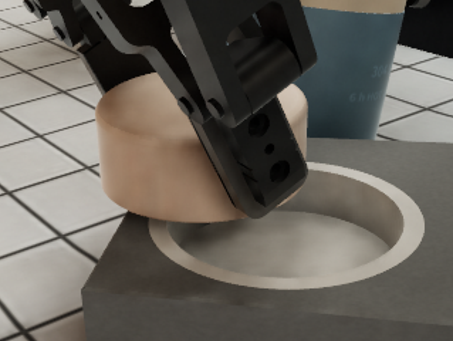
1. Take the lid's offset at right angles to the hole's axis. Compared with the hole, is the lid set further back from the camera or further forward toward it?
Further back

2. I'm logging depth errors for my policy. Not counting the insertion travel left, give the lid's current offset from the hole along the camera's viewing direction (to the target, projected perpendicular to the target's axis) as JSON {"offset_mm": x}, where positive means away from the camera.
{"offset_mm": 24}

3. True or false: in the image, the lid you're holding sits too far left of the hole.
True

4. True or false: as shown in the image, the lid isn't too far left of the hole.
False
